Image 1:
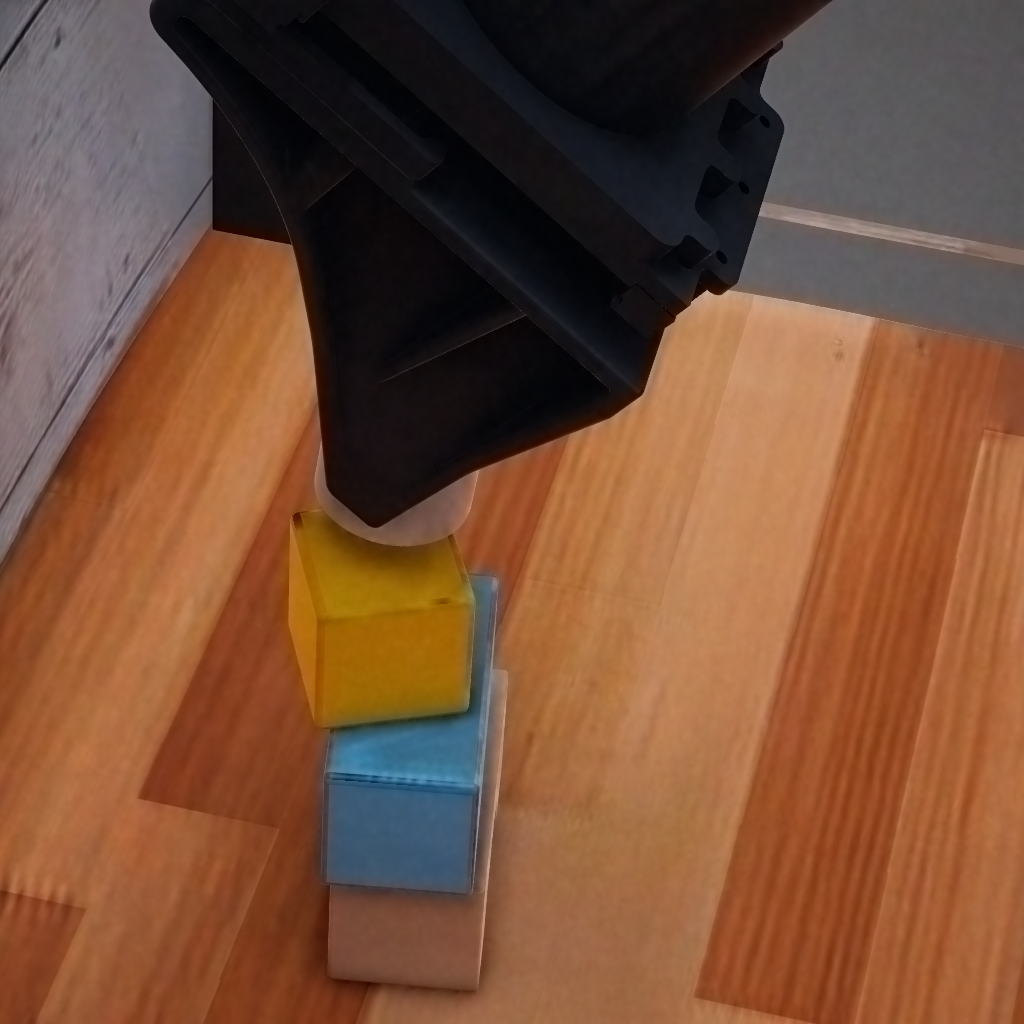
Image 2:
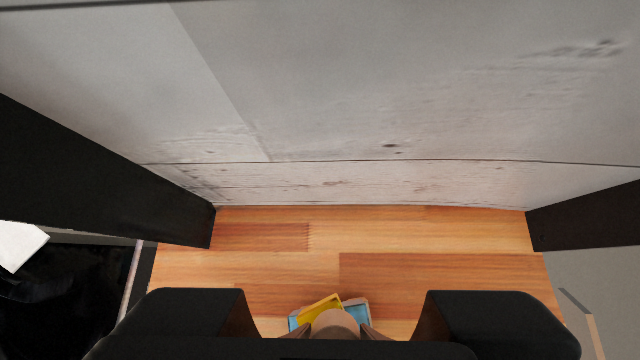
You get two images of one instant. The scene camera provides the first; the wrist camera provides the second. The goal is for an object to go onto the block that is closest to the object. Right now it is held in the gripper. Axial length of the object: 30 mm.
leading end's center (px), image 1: (392, 494)
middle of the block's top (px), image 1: (382, 553)
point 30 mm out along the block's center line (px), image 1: (387, 428)
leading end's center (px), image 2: (335, 334)
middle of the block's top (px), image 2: (325, 330)
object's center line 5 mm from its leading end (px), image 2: (335, 337)
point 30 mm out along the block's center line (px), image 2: (323, 343)
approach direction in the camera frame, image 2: [0.06, 0.32, 0.95]
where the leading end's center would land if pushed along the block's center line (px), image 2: (335, 330)
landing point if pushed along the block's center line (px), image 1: (390, 533)
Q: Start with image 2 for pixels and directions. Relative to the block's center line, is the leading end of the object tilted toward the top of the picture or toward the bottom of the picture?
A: up
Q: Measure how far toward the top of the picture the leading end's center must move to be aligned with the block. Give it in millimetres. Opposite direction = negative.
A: 0.1
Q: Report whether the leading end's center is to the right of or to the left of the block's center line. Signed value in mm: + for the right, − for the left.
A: 5.9
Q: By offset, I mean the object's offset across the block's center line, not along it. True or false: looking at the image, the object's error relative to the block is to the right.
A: True
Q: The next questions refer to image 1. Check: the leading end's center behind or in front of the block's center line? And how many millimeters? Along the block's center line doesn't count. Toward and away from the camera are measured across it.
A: behind, 5.7 mm
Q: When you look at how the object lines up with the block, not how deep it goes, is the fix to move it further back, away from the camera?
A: No
